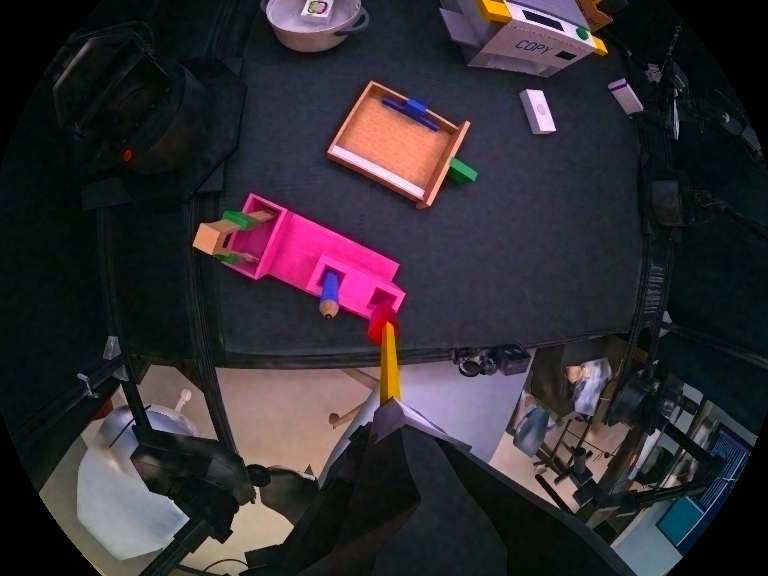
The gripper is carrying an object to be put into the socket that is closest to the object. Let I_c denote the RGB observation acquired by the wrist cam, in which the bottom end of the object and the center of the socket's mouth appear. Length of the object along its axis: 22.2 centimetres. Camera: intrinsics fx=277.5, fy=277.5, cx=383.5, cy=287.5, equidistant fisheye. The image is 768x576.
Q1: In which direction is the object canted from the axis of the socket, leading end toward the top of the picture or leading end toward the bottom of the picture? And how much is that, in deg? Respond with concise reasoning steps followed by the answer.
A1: Leading end at (383, 312)
50 mm back along its center line: (383, 329)
If it were straight, that would be at (396, 331)
The difference has a component of 2.7 px toward the top of the picture
At about 1.35 px/mm, that's 2.7 / 1.35 = 2.0 mm
Its rear end leans asin(2.0 / 50) = 2° that way, so its leading end points toward the bottom of the picture
Answer: 2 deg down

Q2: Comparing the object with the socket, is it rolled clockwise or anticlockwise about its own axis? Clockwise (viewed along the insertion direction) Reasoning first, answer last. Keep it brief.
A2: Across its leading end, its midline runs from (376, 306) to (390, 317)
Matched to the socket, that would run from (375, 308) to (391, 315)
So it's rolled about 11° clockwise
Answer: clockwise

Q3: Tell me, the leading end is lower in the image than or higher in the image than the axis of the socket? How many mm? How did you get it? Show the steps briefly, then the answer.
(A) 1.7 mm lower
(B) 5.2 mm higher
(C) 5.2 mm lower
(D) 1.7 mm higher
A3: Leading end at (383, 312), socket at (381, 302)
Gap along the axis ≈ 13.1 mm
Pushed straight in, it lands at (381, 308)
Its miss has a component of 5.5 px toward the bottom of the picture
Scale that way ≈ 1.06 px/mm
Offset = 5.5 / 1.06 = 5.2 mm
Answer: C

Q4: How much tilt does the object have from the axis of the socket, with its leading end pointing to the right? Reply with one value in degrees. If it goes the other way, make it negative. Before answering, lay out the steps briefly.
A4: Leading end at (383, 312)
50 mm back along its center line: (383, 329)
If it were straight, that would be at (396, 331)
The difference has a component of 12.6 px to the left
At about 1.42 px/mm, that's 12.6 / 1.42 = 8.9 mm
Its rear end leans asin(8.9 / 50) = 10° that way, so its leading end points to the right
Answer: 10
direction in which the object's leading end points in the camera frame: [0.00, -0.15, 0.99]
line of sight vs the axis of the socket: 17 deg
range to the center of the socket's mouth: 25.2 cm
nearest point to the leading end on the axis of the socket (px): (383, 306)
